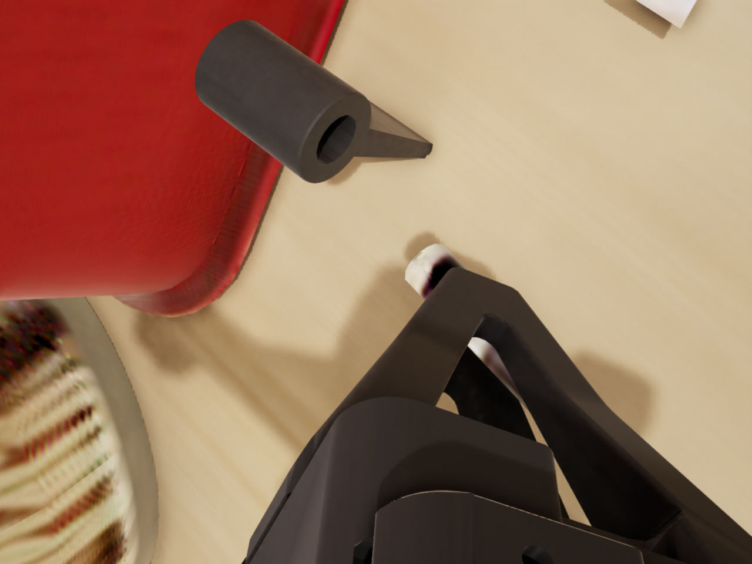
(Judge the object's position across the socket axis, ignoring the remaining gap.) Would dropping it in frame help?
No

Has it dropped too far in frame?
Yes

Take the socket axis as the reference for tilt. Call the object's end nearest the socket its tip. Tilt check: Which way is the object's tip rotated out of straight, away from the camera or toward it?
The tip is rotated 2.7° away from the camera.

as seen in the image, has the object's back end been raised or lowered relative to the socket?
it's been lowered.

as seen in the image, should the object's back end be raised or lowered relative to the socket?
it should be raised.

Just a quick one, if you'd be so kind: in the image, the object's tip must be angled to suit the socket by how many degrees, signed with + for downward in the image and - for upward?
+8.2°
